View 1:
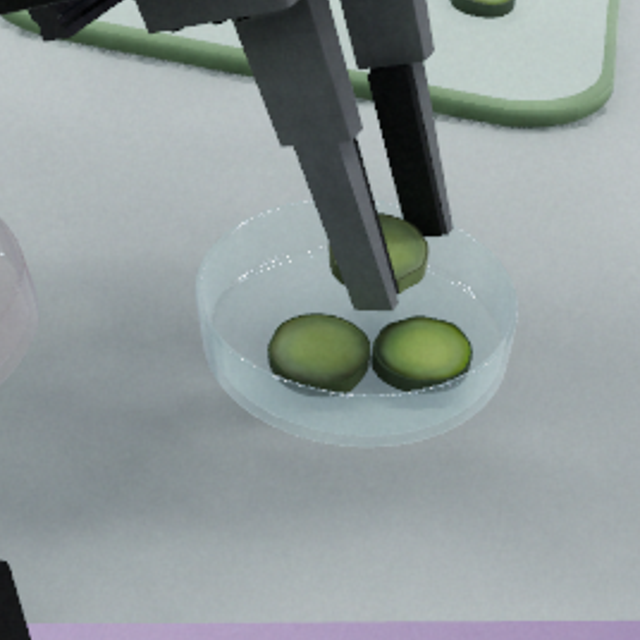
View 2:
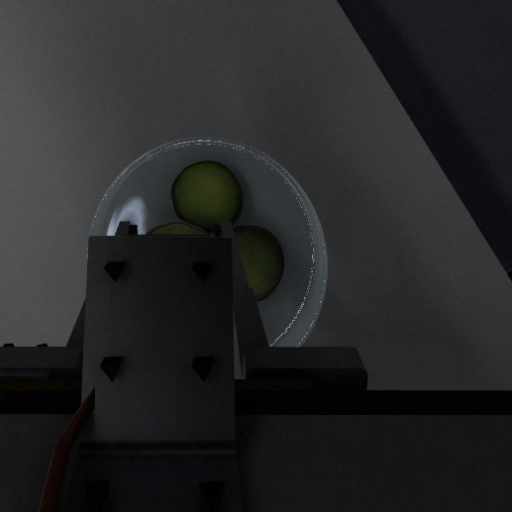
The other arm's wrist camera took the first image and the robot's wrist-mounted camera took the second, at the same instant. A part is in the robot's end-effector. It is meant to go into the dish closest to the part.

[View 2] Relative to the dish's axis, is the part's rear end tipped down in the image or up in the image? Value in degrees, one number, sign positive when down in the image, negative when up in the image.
0

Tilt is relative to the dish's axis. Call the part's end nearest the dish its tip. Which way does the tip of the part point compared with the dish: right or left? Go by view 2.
Left

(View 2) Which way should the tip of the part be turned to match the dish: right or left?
Right

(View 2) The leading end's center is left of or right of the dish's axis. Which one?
left

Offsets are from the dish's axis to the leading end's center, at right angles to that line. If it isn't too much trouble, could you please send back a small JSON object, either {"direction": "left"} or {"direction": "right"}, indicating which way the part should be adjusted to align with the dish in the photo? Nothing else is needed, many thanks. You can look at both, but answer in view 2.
{"direction": "right"}
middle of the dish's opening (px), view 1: (360, 287)
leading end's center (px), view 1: (380, 261)
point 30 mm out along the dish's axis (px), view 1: (363, 185)
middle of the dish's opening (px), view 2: (204, 259)
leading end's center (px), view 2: (175, 258)
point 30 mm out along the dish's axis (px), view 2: (201, 282)
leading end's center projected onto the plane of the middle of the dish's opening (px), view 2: (175, 256)
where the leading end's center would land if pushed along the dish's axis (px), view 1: (379, 268)
